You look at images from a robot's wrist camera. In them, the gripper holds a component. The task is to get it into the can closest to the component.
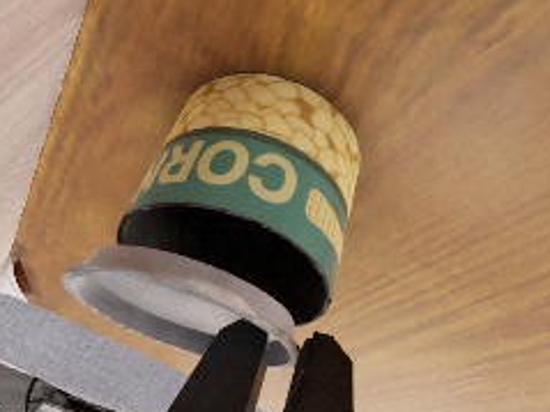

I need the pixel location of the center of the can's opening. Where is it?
(221, 275)
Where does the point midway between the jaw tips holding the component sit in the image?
(287, 338)
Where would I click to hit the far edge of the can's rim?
(204, 315)
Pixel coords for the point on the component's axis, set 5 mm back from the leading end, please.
(185, 314)
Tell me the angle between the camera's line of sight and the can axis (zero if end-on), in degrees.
62
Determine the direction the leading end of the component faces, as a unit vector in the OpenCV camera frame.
[0.28, -0.84, 0.46]
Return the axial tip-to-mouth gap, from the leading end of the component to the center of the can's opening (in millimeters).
10
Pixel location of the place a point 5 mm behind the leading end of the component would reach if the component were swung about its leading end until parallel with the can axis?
(185, 313)
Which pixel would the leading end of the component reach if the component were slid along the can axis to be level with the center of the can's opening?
(204, 267)
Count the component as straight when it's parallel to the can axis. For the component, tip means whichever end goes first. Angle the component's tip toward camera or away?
away
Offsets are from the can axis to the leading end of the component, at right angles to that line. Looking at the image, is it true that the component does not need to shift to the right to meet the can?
No
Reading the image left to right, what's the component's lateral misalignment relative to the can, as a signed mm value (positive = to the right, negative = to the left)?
-6 mm
